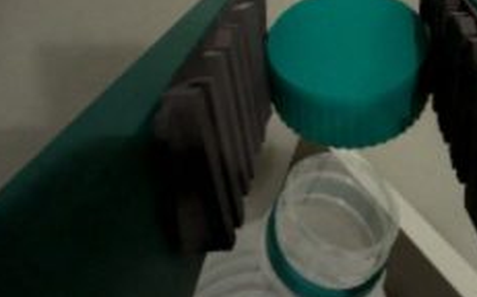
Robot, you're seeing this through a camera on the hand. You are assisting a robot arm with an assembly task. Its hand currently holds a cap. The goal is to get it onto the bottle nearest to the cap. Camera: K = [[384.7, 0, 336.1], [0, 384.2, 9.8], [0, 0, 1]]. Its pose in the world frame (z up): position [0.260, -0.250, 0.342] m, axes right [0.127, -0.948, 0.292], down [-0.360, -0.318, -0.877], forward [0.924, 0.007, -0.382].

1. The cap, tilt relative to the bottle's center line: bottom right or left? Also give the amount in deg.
15 degrees right

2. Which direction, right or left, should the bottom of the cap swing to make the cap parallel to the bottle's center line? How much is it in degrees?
15 degrees left

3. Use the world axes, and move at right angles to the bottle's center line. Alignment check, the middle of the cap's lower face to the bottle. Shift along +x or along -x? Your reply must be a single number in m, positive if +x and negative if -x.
-0.0001

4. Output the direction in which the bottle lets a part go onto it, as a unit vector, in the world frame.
[0.00, 0.00, -1.00]

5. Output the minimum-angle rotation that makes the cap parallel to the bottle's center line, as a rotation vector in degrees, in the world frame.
[18, 17, 0]

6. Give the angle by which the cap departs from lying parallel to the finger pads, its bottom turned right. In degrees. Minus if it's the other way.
0

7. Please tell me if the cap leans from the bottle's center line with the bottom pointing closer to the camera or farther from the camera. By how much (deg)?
20 degrees farther

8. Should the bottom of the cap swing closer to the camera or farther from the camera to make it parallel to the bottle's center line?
closer

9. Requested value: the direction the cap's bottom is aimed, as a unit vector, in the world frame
[0.29, -0.30, -0.91]

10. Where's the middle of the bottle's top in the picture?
(344, 196)

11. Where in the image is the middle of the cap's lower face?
(349, 79)

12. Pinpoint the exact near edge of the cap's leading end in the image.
(326, 147)

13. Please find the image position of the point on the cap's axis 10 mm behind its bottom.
(347, 42)

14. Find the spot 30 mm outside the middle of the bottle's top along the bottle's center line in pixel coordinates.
(388, 94)

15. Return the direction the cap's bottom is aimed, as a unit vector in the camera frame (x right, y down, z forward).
[0.06, 0.79, 0.61]

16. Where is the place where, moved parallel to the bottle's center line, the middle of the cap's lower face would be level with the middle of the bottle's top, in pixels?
(309, 184)

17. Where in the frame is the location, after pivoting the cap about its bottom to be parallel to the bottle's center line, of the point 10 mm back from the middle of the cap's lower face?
(365, 36)
